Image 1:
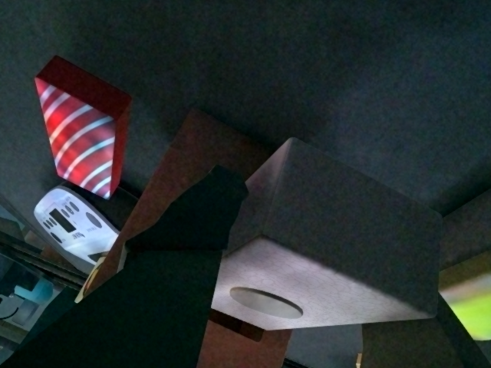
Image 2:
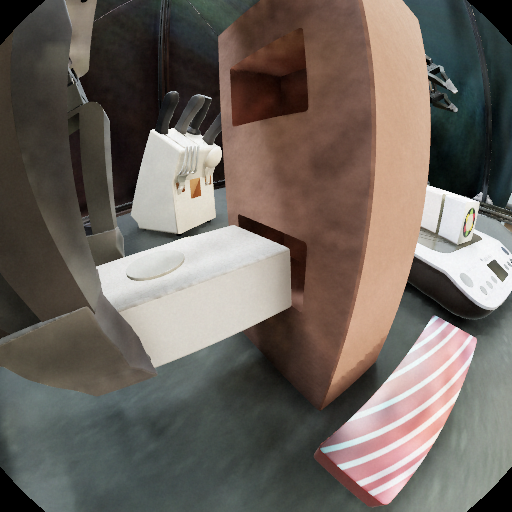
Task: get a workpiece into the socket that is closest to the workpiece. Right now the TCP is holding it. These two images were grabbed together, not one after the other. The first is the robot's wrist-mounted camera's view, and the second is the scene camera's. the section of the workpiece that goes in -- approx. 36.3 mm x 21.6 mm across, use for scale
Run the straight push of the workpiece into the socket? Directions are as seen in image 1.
Not yet. Turn the workpiece 3 degrees clockwise, as seen from its tail end. Shift the workpiece 2.7 mm toward the viewer. Then push it straight in.
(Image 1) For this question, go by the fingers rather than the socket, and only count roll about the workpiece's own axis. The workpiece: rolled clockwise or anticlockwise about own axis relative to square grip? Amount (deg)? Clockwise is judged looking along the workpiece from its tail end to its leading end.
0 degrees
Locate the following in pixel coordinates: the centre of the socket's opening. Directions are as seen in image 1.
[221, 283]
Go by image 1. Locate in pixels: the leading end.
[230, 281]
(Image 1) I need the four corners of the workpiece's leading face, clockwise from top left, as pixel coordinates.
[193, 231], [283, 271], [268, 331], [169, 291]
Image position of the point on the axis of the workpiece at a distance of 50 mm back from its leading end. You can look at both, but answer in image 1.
[303, 250]
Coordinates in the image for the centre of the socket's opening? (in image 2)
[266, 258]
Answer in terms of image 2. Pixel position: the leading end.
[260, 261]
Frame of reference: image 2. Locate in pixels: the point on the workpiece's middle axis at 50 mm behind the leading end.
[125, 309]
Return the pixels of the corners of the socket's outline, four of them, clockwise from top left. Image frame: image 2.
[237, 213], [307, 243], [301, 313], [241, 267]
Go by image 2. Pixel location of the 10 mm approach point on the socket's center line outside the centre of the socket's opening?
[242, 266]
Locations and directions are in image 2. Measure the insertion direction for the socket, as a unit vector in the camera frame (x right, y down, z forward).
[0.84, -0.27, 0.47]
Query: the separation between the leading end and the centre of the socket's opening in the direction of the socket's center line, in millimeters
1.3 mm
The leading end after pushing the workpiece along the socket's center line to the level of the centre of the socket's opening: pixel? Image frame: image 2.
[263, 260]
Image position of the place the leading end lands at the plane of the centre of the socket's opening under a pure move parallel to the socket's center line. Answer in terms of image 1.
[229, 281]
